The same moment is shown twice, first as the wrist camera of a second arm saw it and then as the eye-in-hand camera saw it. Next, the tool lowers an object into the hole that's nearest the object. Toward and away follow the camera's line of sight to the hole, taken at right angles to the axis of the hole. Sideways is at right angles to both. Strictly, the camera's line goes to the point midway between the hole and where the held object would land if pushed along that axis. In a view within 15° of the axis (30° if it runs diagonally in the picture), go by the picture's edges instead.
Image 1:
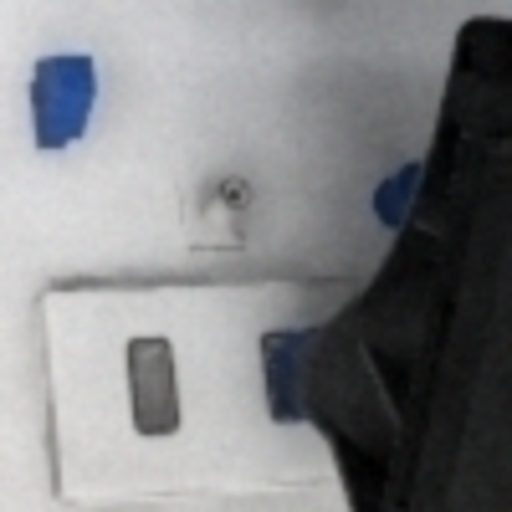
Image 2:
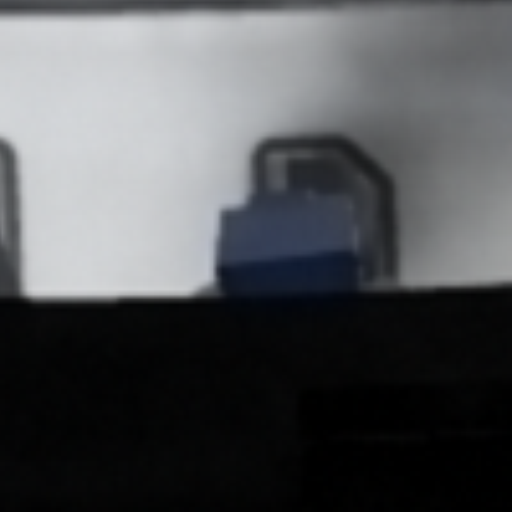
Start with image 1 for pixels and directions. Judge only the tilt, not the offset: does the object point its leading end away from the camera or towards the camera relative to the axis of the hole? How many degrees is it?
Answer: Unclear from this view: probably between 6° towards and 30° away. A closer look or another angle would help.
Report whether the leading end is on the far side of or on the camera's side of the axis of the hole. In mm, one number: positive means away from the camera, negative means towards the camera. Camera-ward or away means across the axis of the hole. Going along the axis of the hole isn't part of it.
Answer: -3
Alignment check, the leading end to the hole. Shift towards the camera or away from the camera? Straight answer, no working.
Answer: away
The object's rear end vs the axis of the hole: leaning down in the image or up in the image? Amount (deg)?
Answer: Can't tell exactly from this view: probably between 6° down and 42° down. A closer look or another angle would help.
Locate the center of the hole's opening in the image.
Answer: (290, 376)
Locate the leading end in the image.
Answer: (287, 380)
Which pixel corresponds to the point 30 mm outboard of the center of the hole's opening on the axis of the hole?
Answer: (344, 340)
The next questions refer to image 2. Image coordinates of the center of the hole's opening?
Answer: (322, 247)
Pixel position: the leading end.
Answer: (299, 266)
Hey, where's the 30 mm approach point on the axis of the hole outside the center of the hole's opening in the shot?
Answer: (293, 307)
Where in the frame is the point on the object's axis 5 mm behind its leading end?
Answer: (299, 283)
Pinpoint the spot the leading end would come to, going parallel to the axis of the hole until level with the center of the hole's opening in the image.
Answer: (301, 261)
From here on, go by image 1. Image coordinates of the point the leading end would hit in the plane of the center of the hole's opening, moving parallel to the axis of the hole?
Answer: (283, 383)
